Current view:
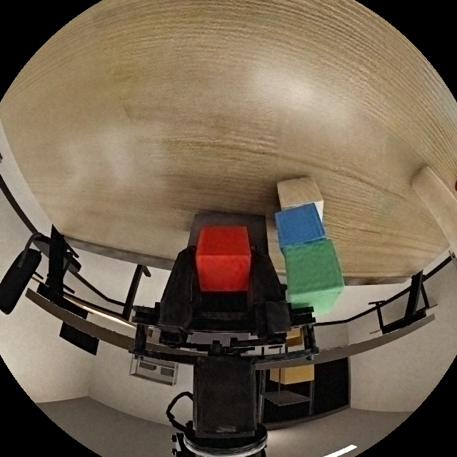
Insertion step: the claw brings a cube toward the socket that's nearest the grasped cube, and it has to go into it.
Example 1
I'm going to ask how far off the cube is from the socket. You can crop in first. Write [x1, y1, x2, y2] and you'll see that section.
[170, 190, 300, 320]
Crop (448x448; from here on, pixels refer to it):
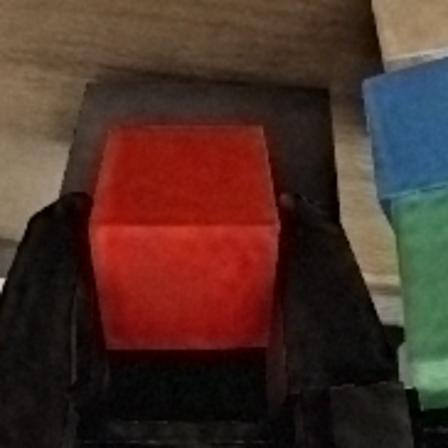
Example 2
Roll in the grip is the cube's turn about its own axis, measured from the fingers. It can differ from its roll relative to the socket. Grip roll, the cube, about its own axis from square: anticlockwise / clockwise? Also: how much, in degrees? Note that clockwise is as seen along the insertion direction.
0 degrees
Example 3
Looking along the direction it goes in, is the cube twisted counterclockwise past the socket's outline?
Yes.
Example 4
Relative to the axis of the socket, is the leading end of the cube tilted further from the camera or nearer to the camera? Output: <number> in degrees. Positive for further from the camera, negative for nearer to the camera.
-19
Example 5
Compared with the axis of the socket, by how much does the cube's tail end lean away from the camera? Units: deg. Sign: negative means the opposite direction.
+19
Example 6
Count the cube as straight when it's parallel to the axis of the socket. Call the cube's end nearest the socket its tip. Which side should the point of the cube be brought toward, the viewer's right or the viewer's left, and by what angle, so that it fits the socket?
The viewer's right, 4°
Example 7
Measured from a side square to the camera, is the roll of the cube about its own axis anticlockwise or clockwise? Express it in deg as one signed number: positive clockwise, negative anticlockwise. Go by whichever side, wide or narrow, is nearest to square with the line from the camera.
+3
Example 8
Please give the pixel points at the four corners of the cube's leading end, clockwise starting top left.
(118, 243), (257, 240), (270, 348), (102, 350)
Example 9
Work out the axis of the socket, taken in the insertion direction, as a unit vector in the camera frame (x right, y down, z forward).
[0.03, 0.64, 0.76]
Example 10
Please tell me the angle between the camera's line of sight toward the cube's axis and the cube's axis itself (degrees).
44
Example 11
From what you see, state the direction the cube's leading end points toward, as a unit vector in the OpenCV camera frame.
[0.03, 0.86, 0.51]
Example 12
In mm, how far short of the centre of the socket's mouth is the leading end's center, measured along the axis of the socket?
7.1 mm
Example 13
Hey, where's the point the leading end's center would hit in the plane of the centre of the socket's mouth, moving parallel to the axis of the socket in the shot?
(188, 306)
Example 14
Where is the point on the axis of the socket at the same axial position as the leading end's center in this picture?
(147, 295)
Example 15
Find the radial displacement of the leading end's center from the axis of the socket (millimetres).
7.6
